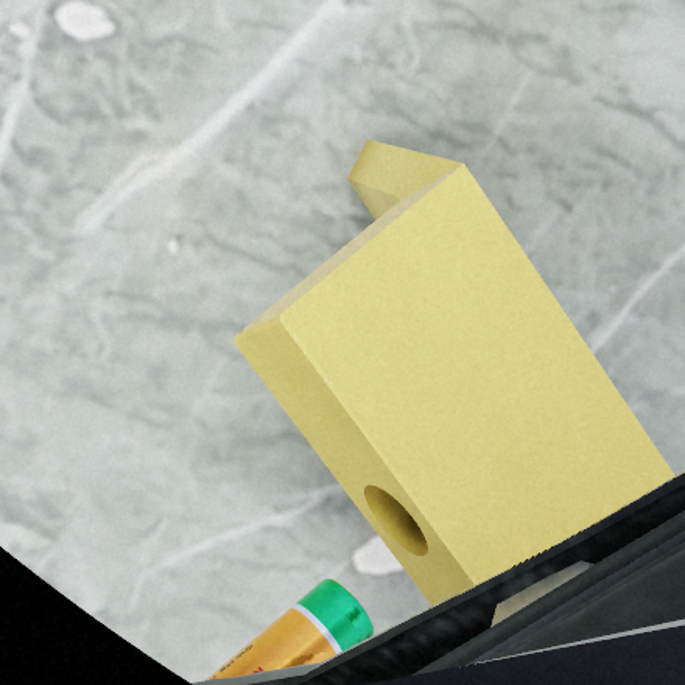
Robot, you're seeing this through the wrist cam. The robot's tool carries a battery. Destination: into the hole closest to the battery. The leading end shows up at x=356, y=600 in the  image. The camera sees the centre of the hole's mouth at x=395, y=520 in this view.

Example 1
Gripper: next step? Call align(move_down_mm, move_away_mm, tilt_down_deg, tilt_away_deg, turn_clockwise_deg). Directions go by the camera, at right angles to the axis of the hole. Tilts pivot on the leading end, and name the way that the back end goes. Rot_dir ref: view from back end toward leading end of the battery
align(-4.7, 14.1, 1, -1, 0)
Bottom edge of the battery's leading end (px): x=380, y=629
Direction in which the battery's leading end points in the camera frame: [0.74, -0.64, 0.20]
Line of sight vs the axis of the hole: 71°
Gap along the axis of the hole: 16.3 mm
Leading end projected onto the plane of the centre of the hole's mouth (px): x=442, y=524
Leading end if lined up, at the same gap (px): x=314, y=592
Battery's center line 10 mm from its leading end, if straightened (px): x=302, y=648
